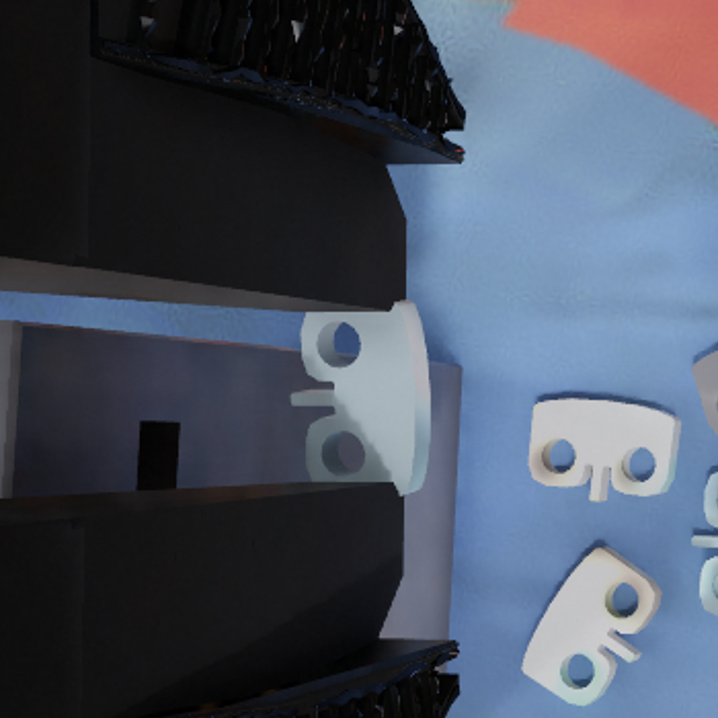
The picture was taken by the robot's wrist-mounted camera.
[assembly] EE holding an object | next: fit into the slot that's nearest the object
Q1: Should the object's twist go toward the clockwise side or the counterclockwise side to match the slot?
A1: clockwise

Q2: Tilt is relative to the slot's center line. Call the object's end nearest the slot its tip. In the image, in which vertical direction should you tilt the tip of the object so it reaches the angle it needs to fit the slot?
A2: Up

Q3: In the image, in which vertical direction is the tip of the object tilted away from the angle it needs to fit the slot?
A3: Down

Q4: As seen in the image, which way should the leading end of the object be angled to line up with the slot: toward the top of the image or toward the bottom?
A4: top

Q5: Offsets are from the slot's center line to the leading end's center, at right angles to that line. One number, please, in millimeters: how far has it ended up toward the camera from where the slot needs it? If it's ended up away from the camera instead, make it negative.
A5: -3.0 mm

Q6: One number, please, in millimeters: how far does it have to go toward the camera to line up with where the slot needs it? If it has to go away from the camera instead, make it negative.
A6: +3.0 mm

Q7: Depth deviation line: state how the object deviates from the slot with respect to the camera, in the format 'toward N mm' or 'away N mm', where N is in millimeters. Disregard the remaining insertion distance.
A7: away 3.0 mm

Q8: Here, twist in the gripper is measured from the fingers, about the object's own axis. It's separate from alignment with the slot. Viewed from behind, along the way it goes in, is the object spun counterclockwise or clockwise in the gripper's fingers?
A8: counterclockwise

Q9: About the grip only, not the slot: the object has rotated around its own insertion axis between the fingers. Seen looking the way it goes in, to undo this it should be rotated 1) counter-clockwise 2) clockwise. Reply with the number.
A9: 2

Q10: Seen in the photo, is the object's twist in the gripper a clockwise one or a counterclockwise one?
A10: It's a counterclockwise twist.

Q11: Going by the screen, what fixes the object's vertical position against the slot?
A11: Bring it lower

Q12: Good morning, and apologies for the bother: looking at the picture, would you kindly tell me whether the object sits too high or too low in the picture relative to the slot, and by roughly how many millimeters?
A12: Too high, by 13.6 mm

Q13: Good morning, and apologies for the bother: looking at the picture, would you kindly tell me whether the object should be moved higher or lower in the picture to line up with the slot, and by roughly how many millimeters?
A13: Lower, by 13.6 mm
